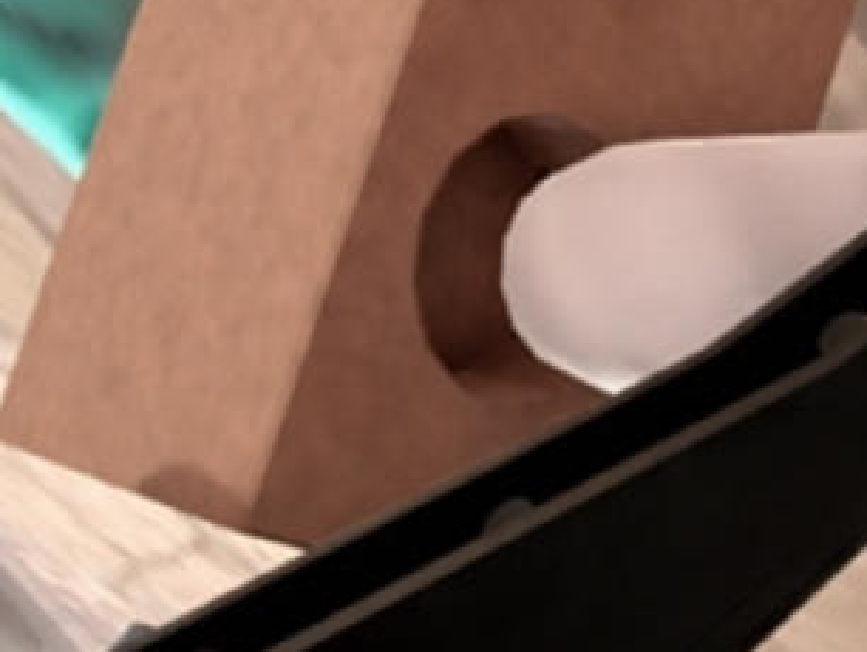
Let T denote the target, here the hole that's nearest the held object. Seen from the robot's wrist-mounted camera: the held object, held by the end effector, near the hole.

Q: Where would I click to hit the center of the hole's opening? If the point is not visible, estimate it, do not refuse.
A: [531, 260]
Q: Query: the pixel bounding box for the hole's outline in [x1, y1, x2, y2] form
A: [414, 113, 637, 406]
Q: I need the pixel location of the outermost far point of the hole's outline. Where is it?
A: [635, 281]
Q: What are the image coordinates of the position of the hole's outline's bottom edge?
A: [502, 406]
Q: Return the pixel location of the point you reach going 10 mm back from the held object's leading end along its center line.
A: [677, 271]
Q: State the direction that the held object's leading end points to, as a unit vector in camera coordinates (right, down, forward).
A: [-0.75, -0.03, 0.66]
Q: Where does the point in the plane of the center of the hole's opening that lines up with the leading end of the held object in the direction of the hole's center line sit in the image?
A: [526, 260]
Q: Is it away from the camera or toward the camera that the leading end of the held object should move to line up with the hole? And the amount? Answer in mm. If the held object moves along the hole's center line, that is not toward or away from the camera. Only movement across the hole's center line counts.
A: away, 0.5 mm
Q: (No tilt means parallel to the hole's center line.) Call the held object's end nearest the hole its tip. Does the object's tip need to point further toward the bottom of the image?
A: No
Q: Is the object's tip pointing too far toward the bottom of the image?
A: Yes
